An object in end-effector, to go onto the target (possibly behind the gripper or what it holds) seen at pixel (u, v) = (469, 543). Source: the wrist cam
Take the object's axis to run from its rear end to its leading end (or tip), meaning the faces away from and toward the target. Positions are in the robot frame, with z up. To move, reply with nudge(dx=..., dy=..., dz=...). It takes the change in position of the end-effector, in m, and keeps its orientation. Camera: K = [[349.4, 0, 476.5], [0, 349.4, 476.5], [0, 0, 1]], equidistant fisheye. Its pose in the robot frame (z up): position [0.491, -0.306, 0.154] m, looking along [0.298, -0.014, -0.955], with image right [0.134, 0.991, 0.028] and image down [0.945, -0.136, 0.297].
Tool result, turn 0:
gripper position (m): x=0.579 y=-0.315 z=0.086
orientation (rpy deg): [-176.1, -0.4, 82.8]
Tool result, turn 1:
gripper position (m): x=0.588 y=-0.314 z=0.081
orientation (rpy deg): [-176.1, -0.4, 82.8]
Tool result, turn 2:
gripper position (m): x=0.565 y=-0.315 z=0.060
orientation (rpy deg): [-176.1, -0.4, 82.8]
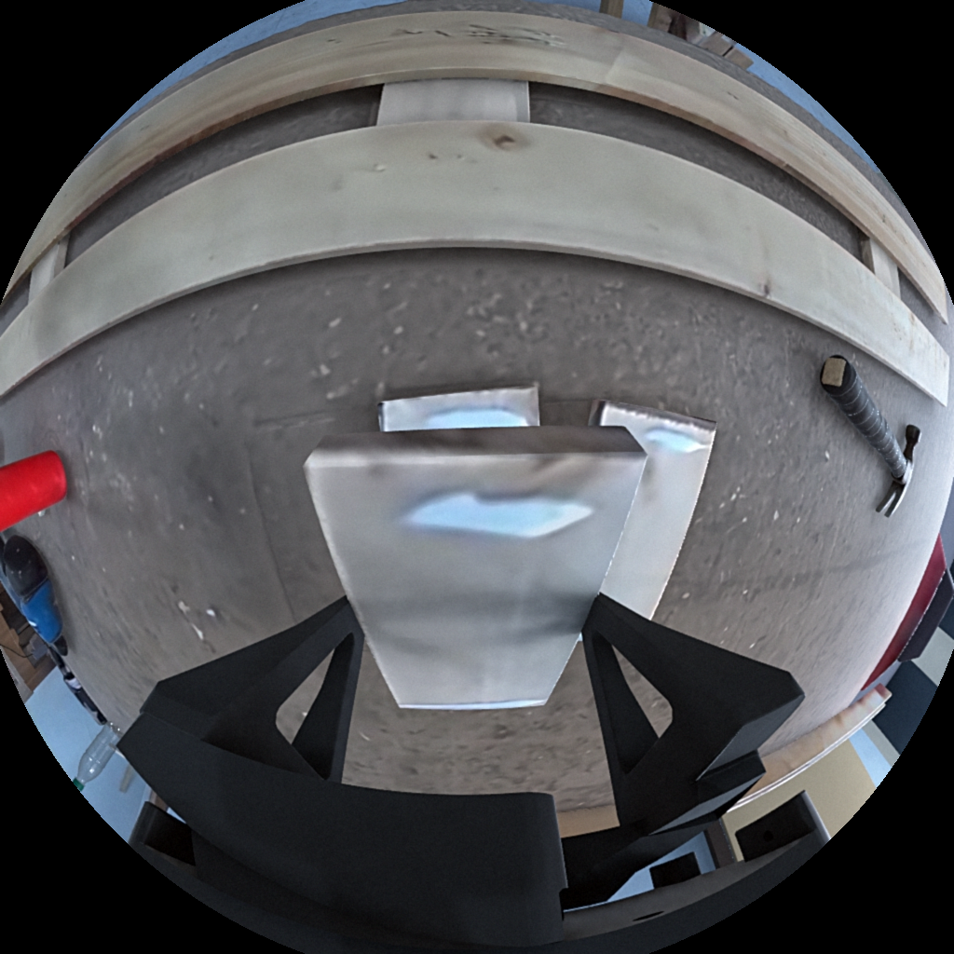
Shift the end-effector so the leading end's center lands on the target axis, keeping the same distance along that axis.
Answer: nudge(dx=0.002, dy=0.000, dz=0.000)

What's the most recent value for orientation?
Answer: [-176.1, -0.4, 82.8]

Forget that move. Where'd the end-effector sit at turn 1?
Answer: x=0.588 y=-0.314 z=0.081

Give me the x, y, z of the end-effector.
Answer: x=0.565 y=-0.315 z=0.060

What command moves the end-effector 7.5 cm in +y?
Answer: nudge(dx=0.000, dy=0.075, dz=0.000)
